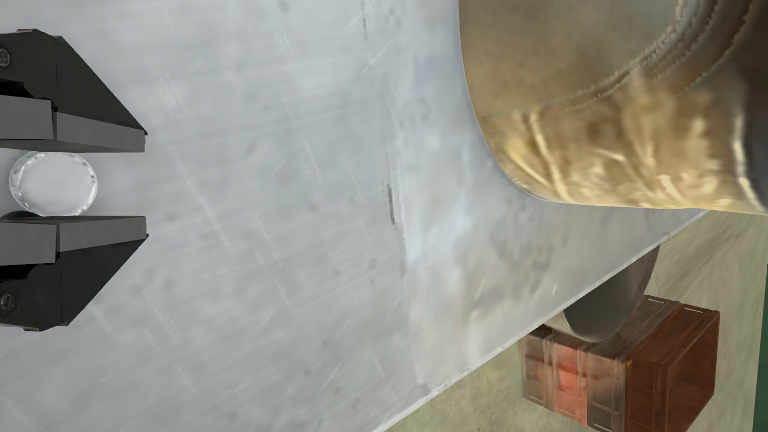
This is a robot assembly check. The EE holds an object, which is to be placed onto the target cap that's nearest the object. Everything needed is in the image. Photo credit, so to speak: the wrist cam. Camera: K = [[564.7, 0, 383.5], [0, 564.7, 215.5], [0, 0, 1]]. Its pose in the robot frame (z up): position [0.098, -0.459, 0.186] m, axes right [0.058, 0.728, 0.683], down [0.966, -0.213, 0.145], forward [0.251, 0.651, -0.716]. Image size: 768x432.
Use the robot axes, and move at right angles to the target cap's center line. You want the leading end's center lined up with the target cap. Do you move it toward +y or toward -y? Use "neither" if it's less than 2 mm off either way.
neither
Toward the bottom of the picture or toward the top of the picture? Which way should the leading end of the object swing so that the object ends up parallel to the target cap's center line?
up
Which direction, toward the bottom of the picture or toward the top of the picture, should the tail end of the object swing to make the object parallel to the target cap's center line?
down
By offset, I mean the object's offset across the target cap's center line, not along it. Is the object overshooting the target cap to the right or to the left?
right
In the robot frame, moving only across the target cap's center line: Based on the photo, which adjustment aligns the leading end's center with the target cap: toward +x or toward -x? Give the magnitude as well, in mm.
0.0 mm
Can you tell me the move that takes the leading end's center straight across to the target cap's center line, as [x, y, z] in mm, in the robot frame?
[0.0, -0.9, 0.0]
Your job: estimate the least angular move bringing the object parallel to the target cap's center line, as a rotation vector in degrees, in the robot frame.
[-17, 7, 0]
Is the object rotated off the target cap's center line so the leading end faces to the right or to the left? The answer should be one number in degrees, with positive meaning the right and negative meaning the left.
17
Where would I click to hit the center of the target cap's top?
(50, 182)
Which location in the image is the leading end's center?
(59, 184)
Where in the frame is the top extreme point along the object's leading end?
(55, 149)
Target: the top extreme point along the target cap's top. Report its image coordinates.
(46, 148)
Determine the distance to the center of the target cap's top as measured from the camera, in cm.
18.8 cm
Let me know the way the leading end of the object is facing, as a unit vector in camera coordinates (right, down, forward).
[-0.43, -0.08, 0.90]
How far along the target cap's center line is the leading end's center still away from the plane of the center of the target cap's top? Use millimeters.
Unclear from nearly end-on: about 0 to 18 mm. A side view would help.
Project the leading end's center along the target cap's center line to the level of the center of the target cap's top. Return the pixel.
(53, 182)
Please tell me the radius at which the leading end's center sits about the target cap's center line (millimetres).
0.9
